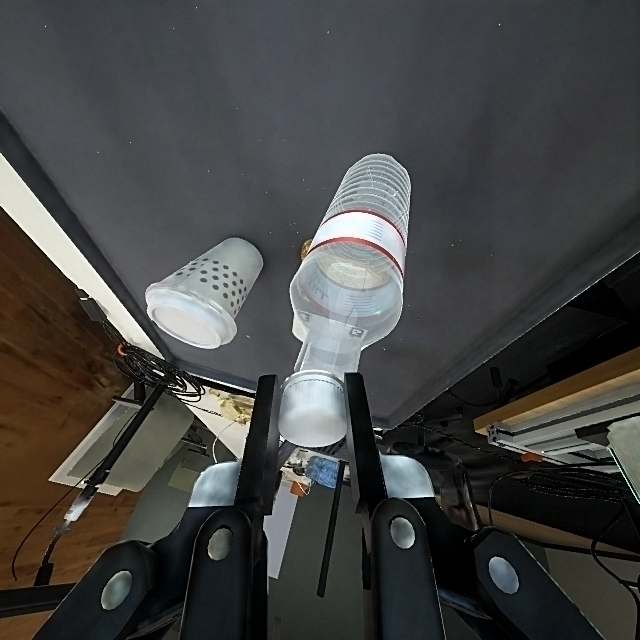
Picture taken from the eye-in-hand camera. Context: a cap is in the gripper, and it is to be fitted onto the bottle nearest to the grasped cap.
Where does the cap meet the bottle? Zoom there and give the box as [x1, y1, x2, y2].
[270, 350, 380, 460]
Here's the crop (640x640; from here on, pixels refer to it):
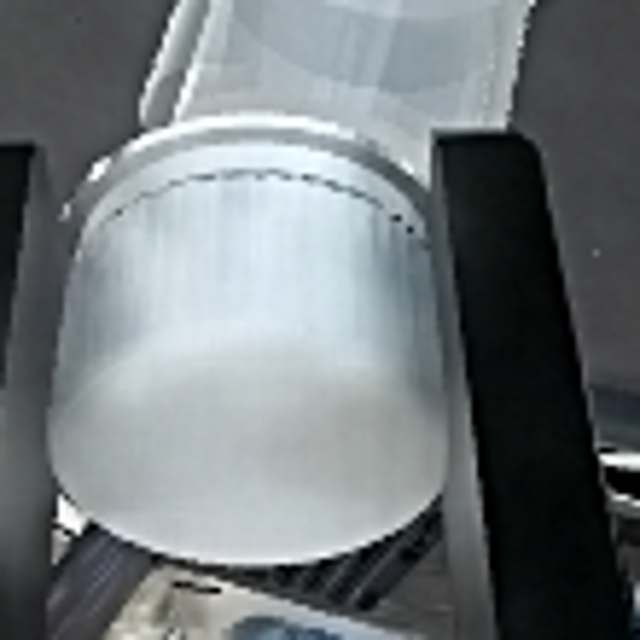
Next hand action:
Tilt the cap's back end 12 deg to the left and 18 deg away from the viewer, pivoting on its leading end. Move the cap 2.8 mm to the right. Then push it straight on.
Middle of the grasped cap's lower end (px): (255, 245)
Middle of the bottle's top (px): (315, 172)
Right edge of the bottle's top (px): (464, 214)
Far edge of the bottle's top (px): (298, 230)
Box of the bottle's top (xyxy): [169, 91, 467, 241]
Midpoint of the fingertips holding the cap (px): (248, 217)
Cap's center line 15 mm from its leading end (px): (252, 442)
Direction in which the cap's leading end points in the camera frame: [-0.01, -0.57, 0.82]
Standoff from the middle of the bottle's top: 6.5 mm
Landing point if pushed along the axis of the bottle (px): (278, 162)
